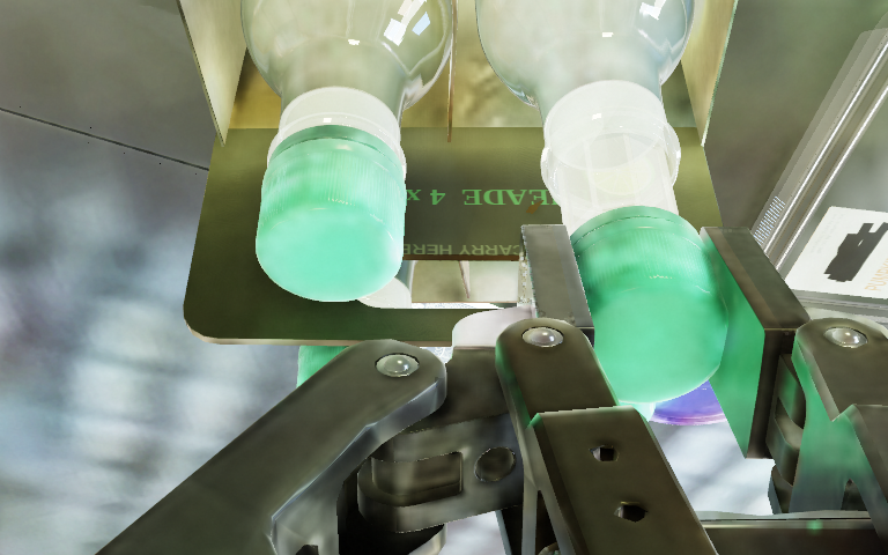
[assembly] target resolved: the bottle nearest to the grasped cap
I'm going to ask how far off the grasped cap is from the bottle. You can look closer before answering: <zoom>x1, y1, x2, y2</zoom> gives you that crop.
<zoom>480, 140, 800, 460</zoom>
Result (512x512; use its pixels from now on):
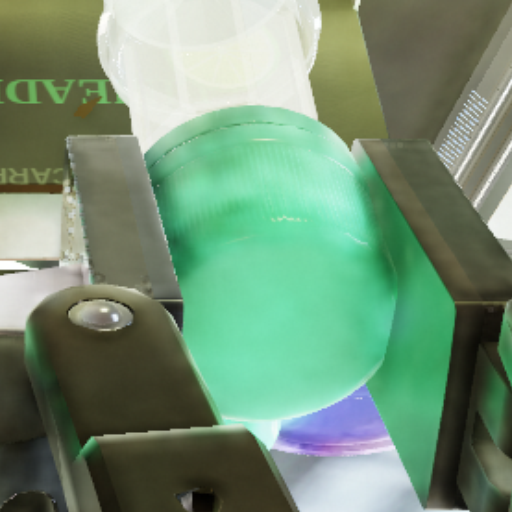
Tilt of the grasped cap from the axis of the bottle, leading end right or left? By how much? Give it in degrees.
Left, 2 degrees
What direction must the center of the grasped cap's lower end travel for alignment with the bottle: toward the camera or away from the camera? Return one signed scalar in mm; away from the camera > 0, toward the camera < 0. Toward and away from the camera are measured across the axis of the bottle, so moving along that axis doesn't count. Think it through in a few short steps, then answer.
Leading end at [240, 204], bottle at [229, 159]
Gap along the axis ≈ 6.9 mm
Pushed straight on, it lands at [232, 156]
Its miss has a component of 2.2 px toward the camera
Scale that way ≈ 6.11 px/mm
Offset = 2.2 / 6.11 = 0.4 mm
Answer: 0.4
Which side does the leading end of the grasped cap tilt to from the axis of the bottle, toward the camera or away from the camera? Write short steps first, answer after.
Leading end at [240, 204]
20 mm back along its center line: [270, 327]
If it were straight, that would be at [267, 358]
The difference has a component of 25.7 px toward the camera
At about 5.97 px/mm, that's 25.7 / 5.97 = 4.3 mm
Its rear end leans asin(4.3 / 20) = 12° that way, so its leading end points away from the camera
Answer: Away
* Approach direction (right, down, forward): [-0.01, -0.76, 0.65]
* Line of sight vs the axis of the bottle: 48 degrees
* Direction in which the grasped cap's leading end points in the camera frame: [0.01, -0.60, 0.80]
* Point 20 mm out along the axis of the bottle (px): [255, 305]
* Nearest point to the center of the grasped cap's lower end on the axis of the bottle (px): [238, 206]
